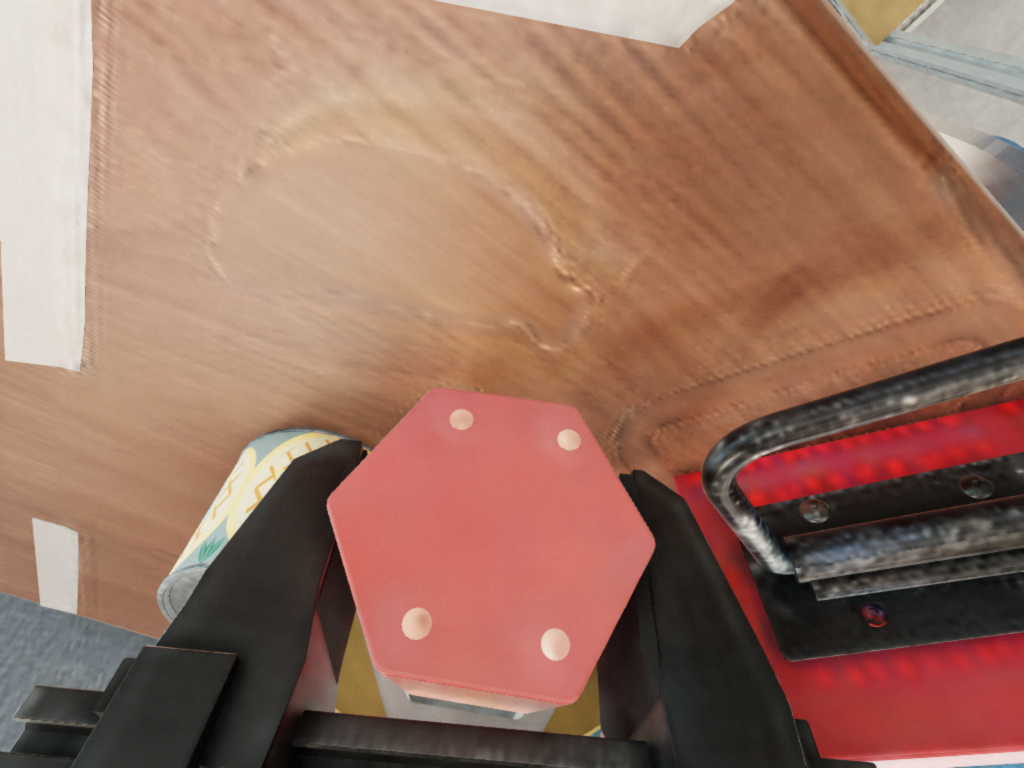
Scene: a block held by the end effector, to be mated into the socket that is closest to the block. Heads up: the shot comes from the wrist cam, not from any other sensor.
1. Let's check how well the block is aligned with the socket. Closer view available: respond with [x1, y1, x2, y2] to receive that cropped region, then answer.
[190, 398, 560, 768]
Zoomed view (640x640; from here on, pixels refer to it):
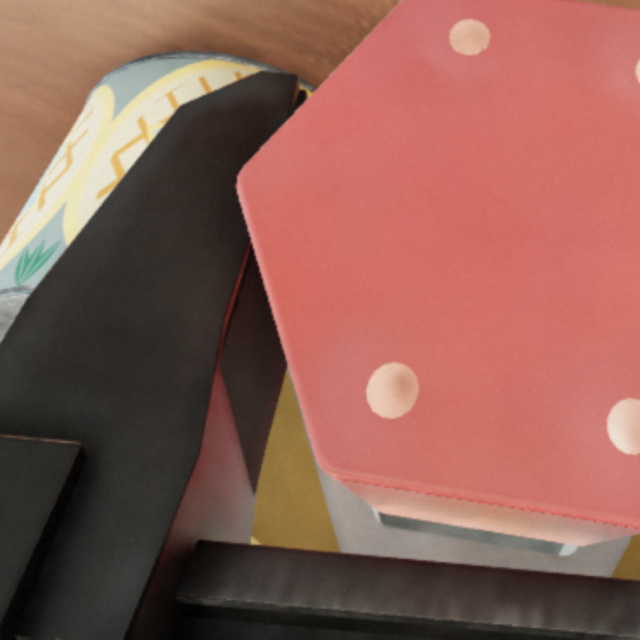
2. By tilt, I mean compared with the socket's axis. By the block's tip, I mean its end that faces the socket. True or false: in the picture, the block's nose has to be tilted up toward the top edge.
False
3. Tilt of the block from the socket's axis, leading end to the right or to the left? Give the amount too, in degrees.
1 degree right
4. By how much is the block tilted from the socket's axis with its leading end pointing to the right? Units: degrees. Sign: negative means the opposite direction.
1
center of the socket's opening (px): (495, 363)
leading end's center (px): (503, 332)
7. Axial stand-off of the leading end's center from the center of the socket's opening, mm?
Unclear when looking along the axis: about 12 to 25 mm. A side view would help.
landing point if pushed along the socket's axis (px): (495, 367)
